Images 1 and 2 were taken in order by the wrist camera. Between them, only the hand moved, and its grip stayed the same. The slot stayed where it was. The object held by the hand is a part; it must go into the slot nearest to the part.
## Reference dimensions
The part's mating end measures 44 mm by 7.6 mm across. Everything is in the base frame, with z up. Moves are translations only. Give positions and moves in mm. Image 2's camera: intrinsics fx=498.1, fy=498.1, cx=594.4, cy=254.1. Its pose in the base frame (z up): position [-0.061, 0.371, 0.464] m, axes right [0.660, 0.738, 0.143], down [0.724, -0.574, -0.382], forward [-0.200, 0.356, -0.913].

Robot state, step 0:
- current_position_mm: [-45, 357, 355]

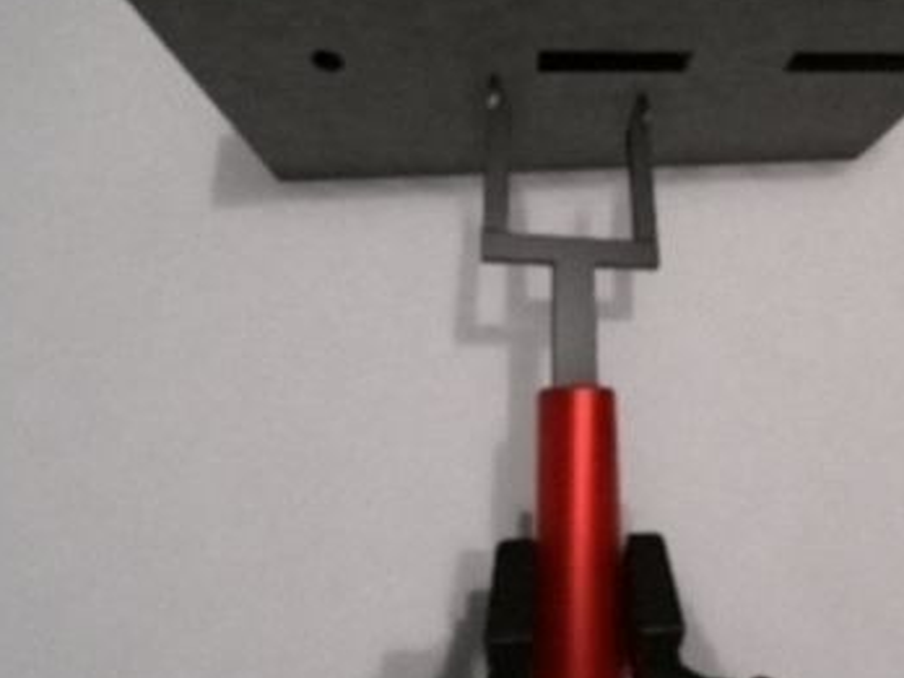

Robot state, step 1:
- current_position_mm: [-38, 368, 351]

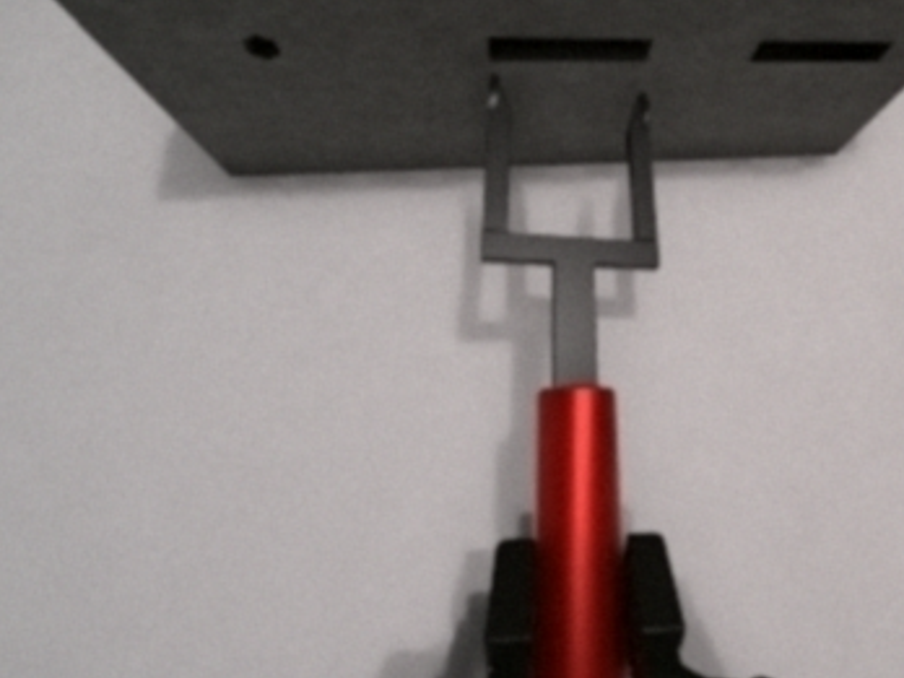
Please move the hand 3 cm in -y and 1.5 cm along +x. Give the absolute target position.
[-23, 338, 351]

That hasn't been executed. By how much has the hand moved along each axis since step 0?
[7, 11, -4]

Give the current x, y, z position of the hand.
[-38, 368, 351]
